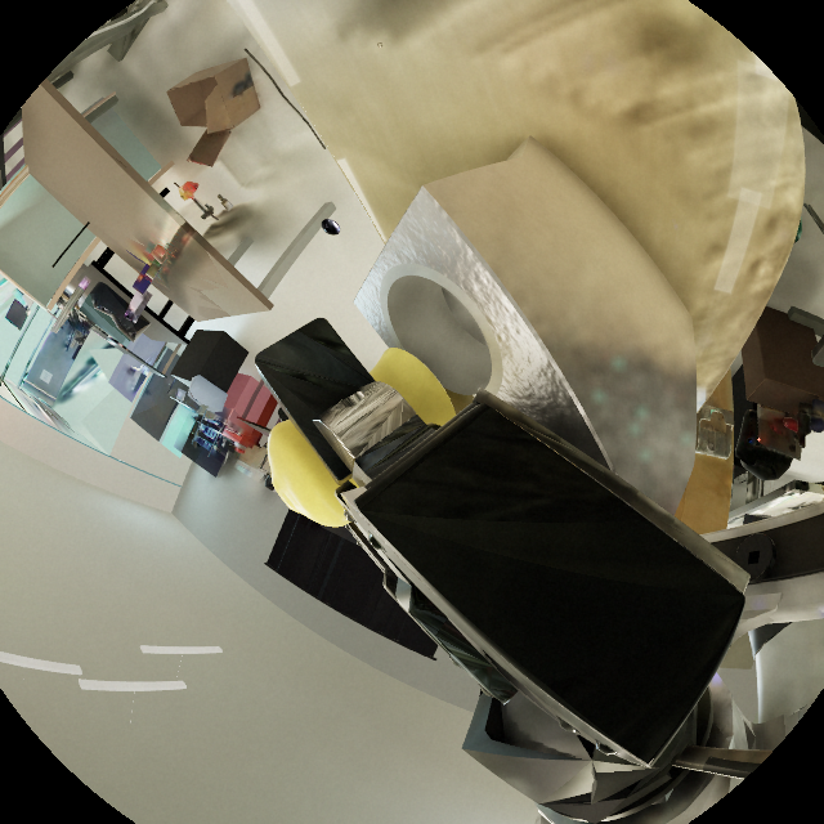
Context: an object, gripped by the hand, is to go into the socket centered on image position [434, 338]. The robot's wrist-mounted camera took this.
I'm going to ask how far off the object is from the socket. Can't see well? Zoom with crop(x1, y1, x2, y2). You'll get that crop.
crop(170, 180, 620, 630)
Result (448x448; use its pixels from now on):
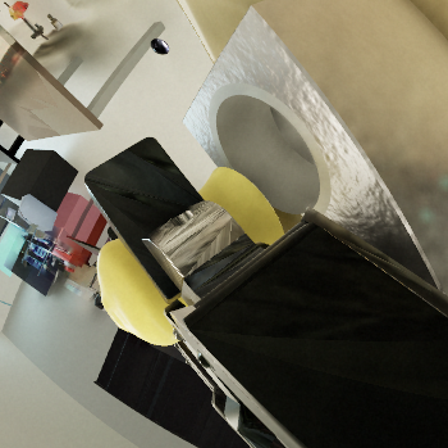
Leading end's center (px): [247, 215]
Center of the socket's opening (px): [263, 158]
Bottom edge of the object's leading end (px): [279, 260]
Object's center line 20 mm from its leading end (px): [195, 253]
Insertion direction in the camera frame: [0.71, -0.62, 0.35]
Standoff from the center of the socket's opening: 4.4 mm
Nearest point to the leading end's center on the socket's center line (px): [251, 167]
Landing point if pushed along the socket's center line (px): [257, 207]

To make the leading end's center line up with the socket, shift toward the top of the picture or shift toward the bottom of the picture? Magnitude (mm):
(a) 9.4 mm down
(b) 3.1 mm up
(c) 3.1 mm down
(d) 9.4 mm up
d

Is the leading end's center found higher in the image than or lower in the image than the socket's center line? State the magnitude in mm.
Lower, 9.4 mm

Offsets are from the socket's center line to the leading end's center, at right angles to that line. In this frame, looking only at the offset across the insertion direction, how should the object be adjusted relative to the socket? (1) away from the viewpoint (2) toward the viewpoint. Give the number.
2

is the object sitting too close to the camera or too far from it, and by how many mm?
too far from the camera, 21.3 mm

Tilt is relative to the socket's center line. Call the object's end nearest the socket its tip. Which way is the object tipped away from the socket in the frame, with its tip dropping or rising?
dropping
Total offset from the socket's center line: 23.3 mm
